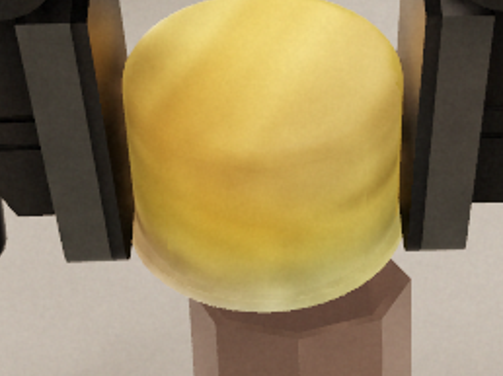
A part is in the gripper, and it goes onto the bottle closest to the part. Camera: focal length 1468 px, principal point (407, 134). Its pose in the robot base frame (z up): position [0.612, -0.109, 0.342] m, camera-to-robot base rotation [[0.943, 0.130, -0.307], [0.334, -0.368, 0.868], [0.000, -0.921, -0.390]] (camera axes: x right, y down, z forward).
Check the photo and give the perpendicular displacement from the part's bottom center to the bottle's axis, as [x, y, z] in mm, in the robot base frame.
[3.3, 1.4, 0.0]

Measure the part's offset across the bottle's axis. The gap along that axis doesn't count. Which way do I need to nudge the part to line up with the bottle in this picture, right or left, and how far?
Right, 3.5 mm

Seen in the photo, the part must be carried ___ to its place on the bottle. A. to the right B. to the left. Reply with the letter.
A

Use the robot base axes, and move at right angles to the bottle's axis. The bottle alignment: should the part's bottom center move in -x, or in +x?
+x

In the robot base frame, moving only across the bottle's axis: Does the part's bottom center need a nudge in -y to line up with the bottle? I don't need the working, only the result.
No

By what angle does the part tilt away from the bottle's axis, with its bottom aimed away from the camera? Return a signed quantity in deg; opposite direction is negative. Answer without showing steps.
16

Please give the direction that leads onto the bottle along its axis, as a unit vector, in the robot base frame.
[0.00, 0.00, -1.00]

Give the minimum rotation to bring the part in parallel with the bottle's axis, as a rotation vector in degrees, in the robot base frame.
[-14, -7, 0]
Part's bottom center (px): (268, 214)
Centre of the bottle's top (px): (300, 282)
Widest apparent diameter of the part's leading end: 277 px
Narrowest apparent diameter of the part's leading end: 185 px
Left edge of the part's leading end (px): (128, 219)

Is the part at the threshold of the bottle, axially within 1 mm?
No
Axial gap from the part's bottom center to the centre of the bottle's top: 9.2 mm
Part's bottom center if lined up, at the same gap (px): (298, 213)
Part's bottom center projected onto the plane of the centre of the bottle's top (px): (271, 282)
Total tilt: 16°
